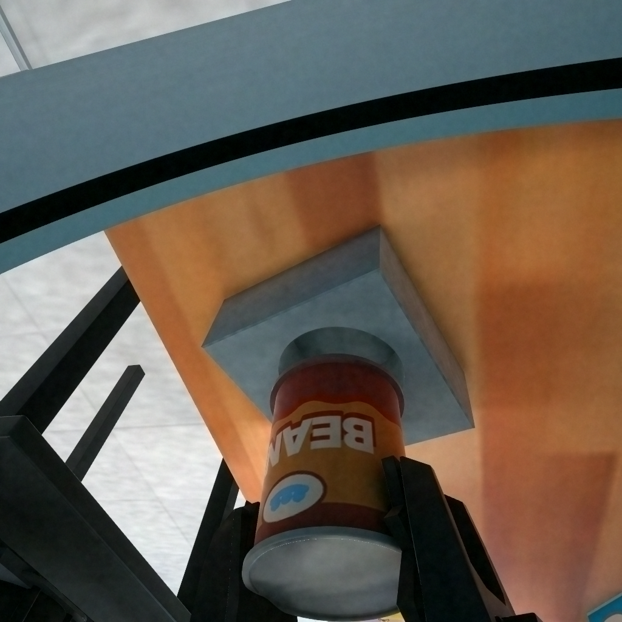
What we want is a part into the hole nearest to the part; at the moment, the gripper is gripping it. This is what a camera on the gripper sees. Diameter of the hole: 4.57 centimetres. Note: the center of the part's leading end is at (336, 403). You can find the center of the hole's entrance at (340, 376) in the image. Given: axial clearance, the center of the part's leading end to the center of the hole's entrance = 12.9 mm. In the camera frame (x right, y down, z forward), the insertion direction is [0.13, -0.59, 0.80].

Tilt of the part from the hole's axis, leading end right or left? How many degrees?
left, 5 degrees
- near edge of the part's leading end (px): (341, 353)
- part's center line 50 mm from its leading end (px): (335, 551)
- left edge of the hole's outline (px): (278, 368)
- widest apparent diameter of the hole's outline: 127 px
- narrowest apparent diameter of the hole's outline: 91 px
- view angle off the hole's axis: 44 degrees
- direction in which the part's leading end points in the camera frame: [0.05, -0.59, 0.80]
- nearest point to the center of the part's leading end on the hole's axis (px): (337, 402)
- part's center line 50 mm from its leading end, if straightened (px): (320, 550)
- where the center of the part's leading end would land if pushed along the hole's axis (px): (339, 376)
